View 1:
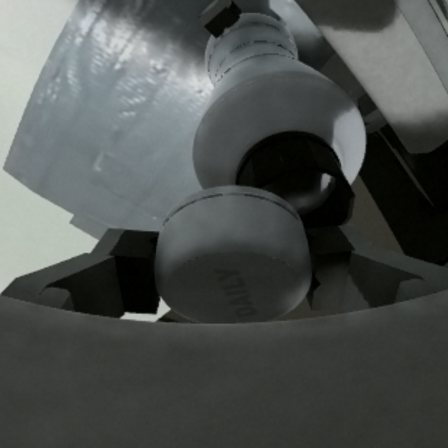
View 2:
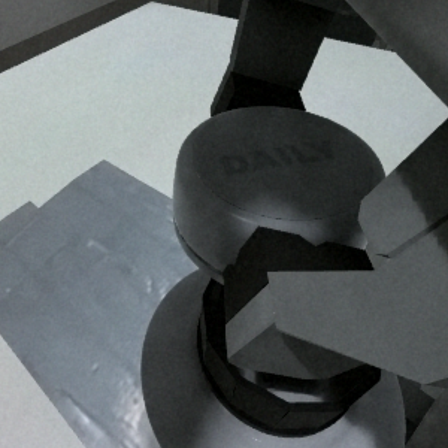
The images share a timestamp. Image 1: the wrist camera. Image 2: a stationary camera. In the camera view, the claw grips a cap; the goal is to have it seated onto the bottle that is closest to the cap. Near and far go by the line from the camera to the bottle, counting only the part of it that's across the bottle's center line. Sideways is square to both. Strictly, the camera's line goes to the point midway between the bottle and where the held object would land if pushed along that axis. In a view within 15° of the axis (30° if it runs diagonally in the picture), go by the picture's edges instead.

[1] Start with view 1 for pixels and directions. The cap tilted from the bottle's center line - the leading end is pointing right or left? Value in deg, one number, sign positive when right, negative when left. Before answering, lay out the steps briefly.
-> Leading end at (232, 240)
10 mm back along its center line: (232, 267)
If it were straight, that would be at (233, 267)
The difference has a component of 0.6 px left
At about 3.87 px/mm, that's 0.6 / 3.87 = 0.2 mm
Its rear end leans asin(0.2 / 10) = 1° that way, so its leading end points right
Answer: 1
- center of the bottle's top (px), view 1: (299, 214)
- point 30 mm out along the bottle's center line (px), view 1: (323, 297)
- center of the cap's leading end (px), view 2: (260, 218)
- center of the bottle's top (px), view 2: (288, 314)
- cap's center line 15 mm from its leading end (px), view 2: (273, 169)
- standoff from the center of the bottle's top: 5.9 mm
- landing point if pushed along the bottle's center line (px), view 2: (256, 233)
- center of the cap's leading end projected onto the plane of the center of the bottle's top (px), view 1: (231, 226)
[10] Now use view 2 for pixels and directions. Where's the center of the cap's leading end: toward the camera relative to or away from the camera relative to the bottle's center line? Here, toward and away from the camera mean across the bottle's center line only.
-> away
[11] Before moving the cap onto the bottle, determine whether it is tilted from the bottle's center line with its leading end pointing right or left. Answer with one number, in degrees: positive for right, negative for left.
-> 0
